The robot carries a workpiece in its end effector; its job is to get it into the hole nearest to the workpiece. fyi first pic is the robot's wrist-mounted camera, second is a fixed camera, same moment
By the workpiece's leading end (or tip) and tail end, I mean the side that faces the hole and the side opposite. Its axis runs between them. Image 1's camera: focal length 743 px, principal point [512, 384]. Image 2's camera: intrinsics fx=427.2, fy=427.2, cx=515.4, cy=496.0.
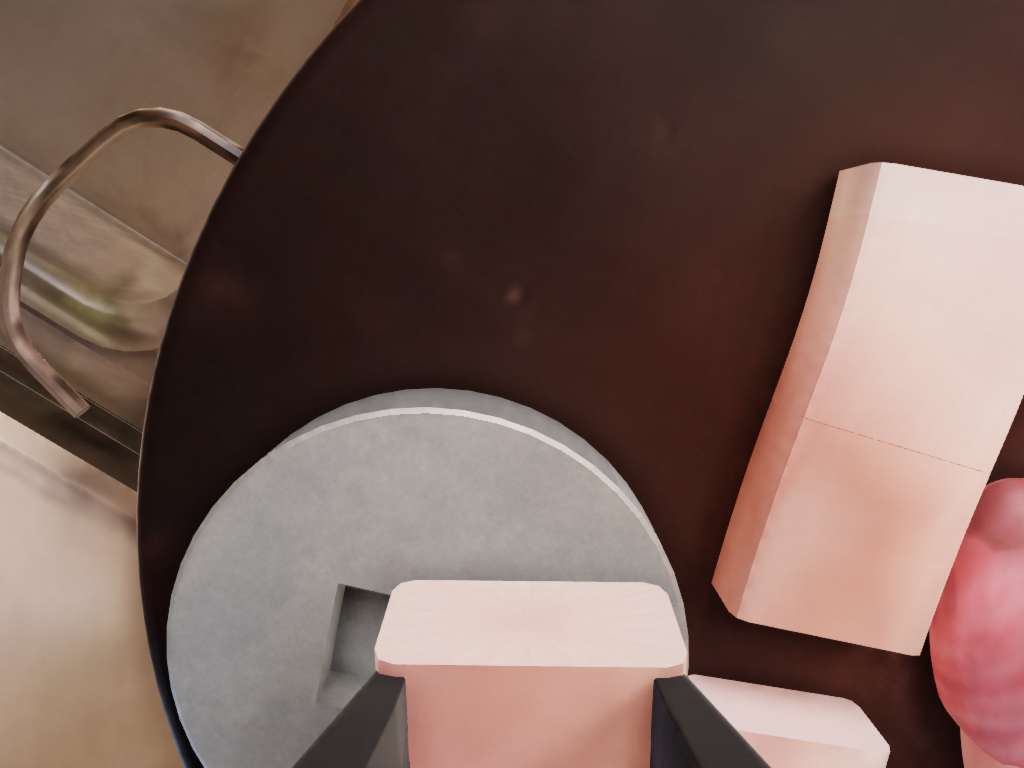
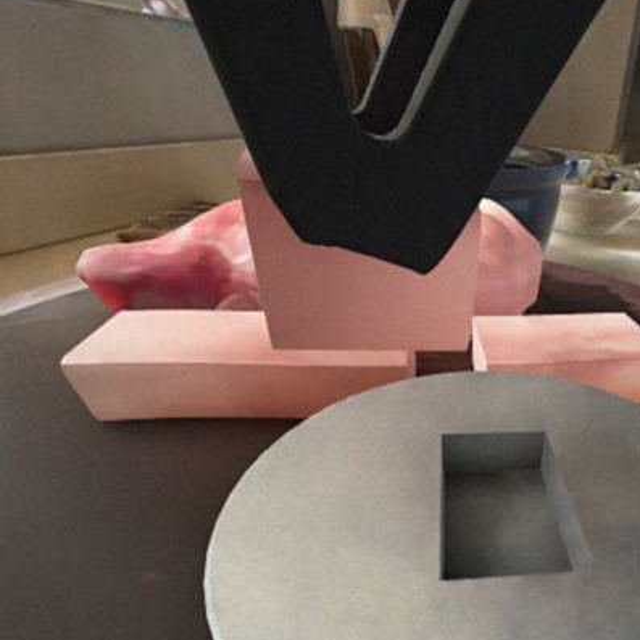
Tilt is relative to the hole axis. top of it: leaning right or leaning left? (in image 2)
right
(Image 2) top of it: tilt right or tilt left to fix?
left
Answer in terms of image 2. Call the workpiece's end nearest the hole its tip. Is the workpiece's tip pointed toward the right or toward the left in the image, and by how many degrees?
Toward the left, 7°
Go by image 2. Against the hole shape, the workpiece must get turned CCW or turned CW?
CW
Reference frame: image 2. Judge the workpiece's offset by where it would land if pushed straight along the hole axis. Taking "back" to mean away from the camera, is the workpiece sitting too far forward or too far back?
too far back
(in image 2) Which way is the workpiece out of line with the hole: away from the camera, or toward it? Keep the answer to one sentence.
It is out of line away from the camera.
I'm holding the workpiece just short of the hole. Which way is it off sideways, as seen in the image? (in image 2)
Left.
